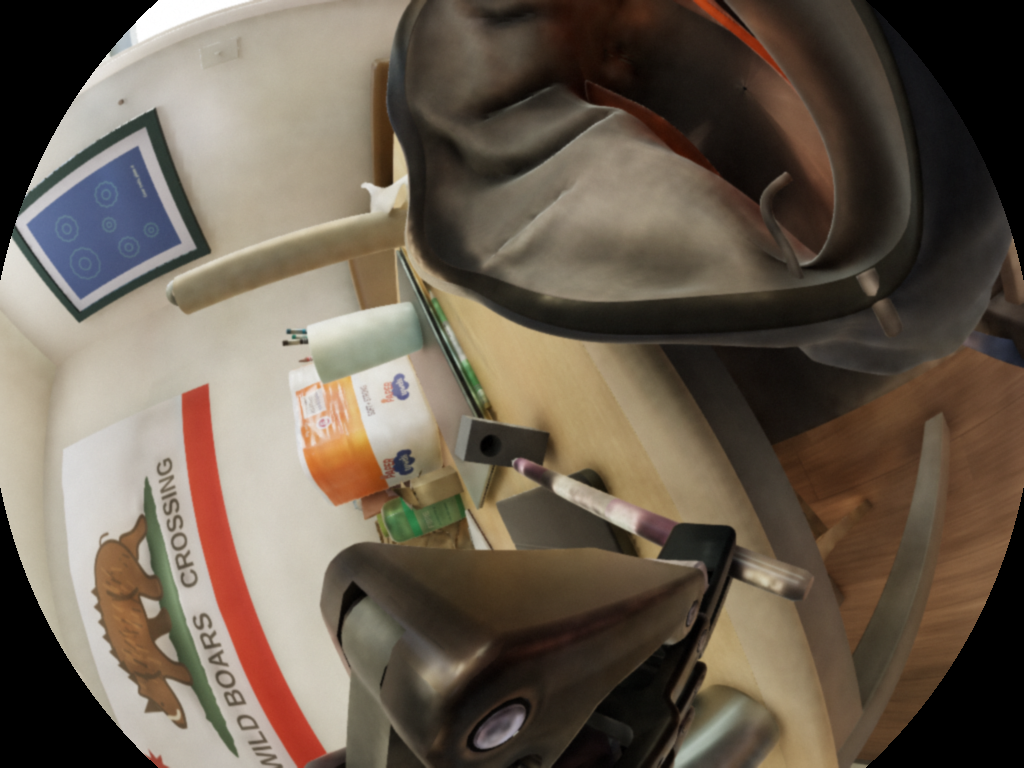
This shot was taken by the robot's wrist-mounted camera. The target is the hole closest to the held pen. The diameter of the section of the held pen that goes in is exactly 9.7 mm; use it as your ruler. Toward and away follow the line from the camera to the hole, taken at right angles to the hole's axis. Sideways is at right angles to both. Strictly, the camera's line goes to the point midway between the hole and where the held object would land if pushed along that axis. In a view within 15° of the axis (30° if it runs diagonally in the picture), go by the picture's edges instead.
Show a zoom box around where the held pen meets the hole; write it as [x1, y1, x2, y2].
[450, 390, 550, 490]
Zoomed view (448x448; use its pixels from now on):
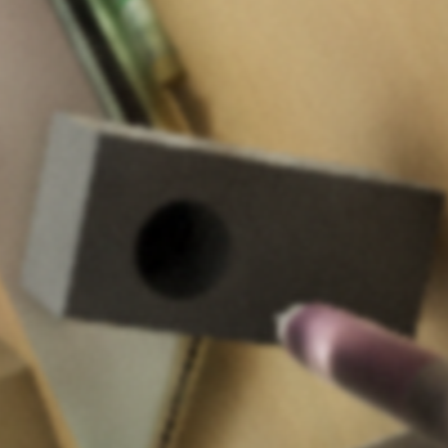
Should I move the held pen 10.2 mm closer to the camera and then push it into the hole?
Yes. It's already straight, so go ahead.
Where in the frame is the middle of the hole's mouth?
x=183, y=250
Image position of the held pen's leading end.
x=278, y=317
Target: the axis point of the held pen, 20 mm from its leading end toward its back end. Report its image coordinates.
x=342, y=349
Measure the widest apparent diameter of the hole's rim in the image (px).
102
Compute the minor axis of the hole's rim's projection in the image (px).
94
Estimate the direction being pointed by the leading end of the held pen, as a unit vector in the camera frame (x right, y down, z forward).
[-0.43, -0.03, 0.90]
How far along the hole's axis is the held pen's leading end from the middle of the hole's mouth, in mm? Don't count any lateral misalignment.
18.4 mm
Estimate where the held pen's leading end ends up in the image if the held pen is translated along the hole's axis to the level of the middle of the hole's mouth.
x=230, y=289
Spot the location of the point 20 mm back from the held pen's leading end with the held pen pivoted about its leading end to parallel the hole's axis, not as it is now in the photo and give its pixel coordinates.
x=338, y=351
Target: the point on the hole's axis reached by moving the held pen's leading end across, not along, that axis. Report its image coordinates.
x=228, y=275
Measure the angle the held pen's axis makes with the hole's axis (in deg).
2
